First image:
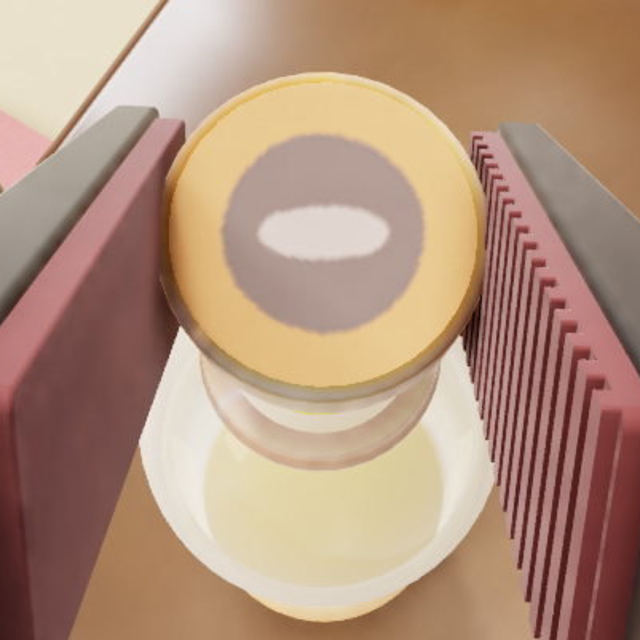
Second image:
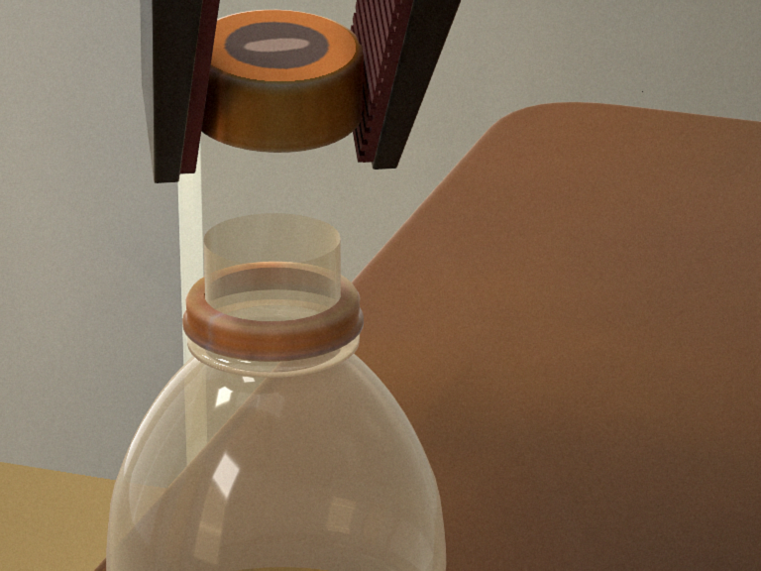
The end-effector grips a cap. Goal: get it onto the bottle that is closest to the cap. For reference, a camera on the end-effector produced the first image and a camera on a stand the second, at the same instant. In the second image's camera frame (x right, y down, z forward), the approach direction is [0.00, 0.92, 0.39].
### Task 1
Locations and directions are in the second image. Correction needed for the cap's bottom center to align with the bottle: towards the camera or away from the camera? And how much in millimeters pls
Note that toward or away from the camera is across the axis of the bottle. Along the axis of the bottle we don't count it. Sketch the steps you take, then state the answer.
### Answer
The second image: bottom at (275, 110), bottle at (273, 293)
The first image: bottom at (324, 260), bottle at (320, 340)
Let g be the gap along the axis, d the offset away from the second image's camera, and s the offset to the right in the second image
s ≈ 0.8 mm
In the second image it looks 33.9 mm out along the axis: 0.92 g + 0.4 d = 33.9
In the first image it looks 8.4 mm out along the axis: 0.27 g + 0.94 d - 0.2 s = 8.4
Solving: g = 37.6 mm, d = -1.7 mm
Final answer: away, 1.7 mm
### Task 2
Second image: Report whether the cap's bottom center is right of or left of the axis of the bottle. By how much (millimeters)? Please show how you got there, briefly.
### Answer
Bottom at (275, 110), bottle at (273, 293)
Gap along the axis ≈ 37.7 mm
Pushed straight on, it lands at (277, 297)
Its miss has a component of 4.4 px right
Scale that way ≈ 5.23 px/mm
Offset = 4.4 / 5.23 = 0.8 mm
Final answer: right, 0.8 mm
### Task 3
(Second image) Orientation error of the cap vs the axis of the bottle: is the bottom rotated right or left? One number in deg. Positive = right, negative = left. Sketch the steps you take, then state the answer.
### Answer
Bottom at (275, 110)
10 mm back along its center line: (276, 62)
If it were straight, that would be at (274, 59)
The difference has a component of 1.5 px right
At about 5.43 px/mm, that's 1.5 / 5.43 = 0.3 mm
Its tail end leans asin(0.3 / 10) = 2° that way, so its bottom points left
Final answer: -2
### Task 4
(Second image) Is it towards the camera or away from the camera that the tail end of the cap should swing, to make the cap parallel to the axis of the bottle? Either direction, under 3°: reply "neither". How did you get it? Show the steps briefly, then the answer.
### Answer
Bottom at (275, 110)
10 mm back along its center line: (276, 62)
If it were straight, that would be at (274, 59)
The difference has a component of 2.5 px towards the camera
At about 1.73 px/mm, that's 2.5 / 1.73 = 1.4 mm
Its tail end leans asin(1.4 / 10) = 8° that way, so its bottom points away from the camera
Final answer: away
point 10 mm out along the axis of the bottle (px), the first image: (320, 319)
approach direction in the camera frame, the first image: [-0.04, 0.23, 0.97]
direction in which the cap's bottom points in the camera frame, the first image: [-0.04, 0.09, 1.00]
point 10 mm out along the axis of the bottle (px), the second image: (272, 245)
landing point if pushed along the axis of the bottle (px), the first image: (324, 353)
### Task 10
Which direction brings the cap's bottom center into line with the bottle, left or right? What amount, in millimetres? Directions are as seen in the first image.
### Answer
left, 0.5 mm
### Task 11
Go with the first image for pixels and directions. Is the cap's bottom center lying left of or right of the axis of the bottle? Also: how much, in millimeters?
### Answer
right, 0.5 mm
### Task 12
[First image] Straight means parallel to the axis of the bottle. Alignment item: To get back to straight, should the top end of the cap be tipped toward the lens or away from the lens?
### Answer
The top end should be tipped 9° away from the lens.
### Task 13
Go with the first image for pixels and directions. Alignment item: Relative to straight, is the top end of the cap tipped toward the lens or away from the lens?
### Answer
The top end is tipped 9° toward the lens.
